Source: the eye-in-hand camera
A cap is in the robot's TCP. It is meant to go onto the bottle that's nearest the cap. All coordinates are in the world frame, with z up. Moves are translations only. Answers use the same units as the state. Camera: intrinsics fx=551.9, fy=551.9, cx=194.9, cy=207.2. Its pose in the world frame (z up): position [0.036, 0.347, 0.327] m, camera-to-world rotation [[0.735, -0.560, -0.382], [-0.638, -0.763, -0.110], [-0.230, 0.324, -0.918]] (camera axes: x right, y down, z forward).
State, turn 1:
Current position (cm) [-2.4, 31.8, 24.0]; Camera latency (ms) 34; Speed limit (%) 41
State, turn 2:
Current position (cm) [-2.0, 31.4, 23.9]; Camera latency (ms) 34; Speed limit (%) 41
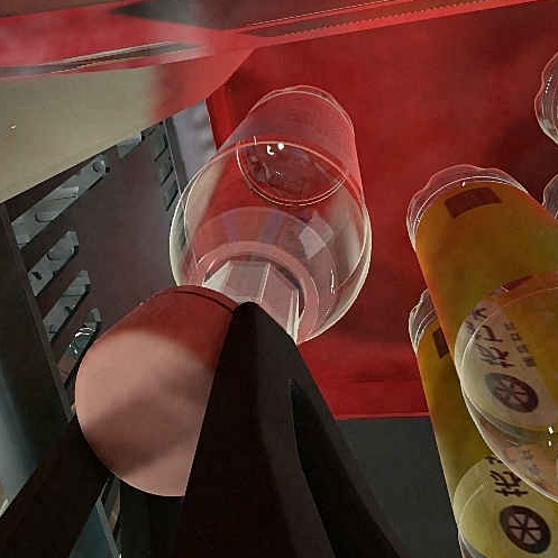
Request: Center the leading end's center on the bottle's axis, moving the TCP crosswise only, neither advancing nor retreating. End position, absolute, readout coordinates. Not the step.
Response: [-1.7, 30.7, 23.9]
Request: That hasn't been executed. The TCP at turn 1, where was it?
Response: [-2.4, 31.8, 24.0]
